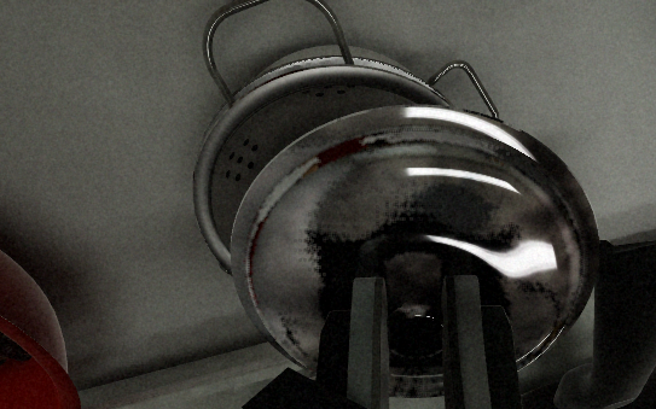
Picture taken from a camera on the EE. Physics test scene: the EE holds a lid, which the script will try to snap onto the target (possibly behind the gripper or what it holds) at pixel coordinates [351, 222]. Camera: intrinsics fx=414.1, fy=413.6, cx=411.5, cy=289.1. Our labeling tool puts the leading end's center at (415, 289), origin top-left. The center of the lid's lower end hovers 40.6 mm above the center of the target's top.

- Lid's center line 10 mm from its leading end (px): (416, 314)
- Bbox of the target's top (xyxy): [191, 67, 493, 318]
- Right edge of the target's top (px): (493, 202)
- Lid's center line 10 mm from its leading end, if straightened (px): (421, 315)

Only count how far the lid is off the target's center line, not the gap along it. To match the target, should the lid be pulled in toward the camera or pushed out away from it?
Pushed out

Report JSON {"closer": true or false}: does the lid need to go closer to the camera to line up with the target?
{"closer": false}

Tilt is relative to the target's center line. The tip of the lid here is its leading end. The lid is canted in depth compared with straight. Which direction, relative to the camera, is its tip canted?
Away from the camera

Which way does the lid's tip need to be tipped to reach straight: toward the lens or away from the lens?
Toward the lens, by 5°.

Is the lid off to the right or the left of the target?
It's off to the right.
